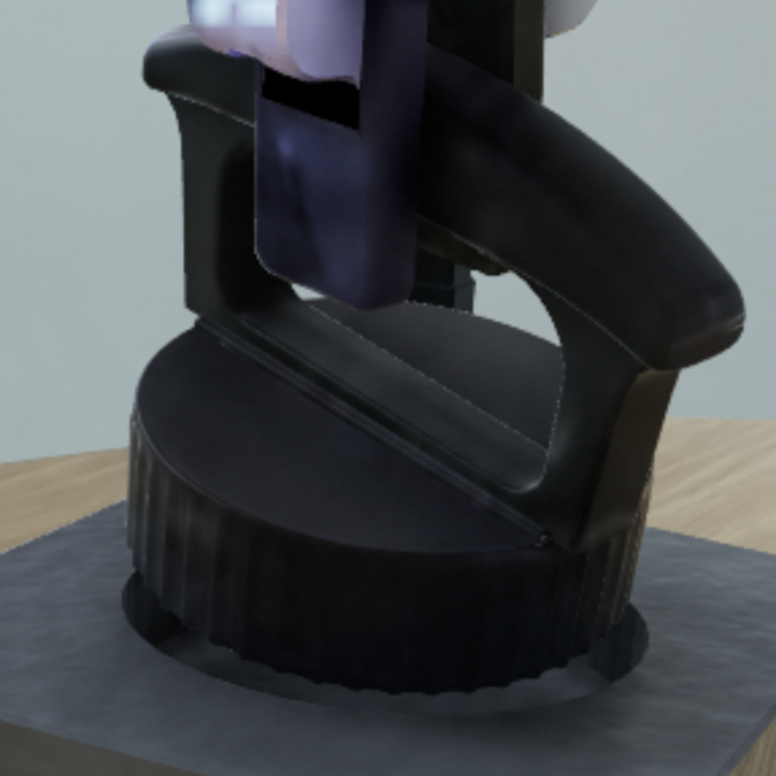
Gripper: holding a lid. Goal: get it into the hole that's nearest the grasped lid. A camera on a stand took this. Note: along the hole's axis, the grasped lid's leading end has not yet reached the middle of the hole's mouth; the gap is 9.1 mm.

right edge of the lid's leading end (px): (632, 575)
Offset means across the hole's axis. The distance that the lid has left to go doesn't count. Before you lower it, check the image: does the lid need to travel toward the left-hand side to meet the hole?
No
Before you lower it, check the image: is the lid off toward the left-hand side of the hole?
Yes
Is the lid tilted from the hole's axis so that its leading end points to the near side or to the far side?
far side
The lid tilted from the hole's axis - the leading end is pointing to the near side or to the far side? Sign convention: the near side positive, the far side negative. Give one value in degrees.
-13.4
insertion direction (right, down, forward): [-0.12, 0.90, 0.41]
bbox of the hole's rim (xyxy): [121, 524, 649, 714]
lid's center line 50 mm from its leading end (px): (420, 202)
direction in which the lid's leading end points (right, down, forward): [-0.16, 0.78, 0.61]
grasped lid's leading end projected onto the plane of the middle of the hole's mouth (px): (379, 610)
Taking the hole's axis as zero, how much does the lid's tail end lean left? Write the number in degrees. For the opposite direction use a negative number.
-1.6
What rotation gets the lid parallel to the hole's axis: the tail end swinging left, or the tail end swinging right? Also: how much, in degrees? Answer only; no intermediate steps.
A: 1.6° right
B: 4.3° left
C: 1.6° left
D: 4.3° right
C
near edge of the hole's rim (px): (383, 712)
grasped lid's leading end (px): (384, 548)
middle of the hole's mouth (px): (390, 609)
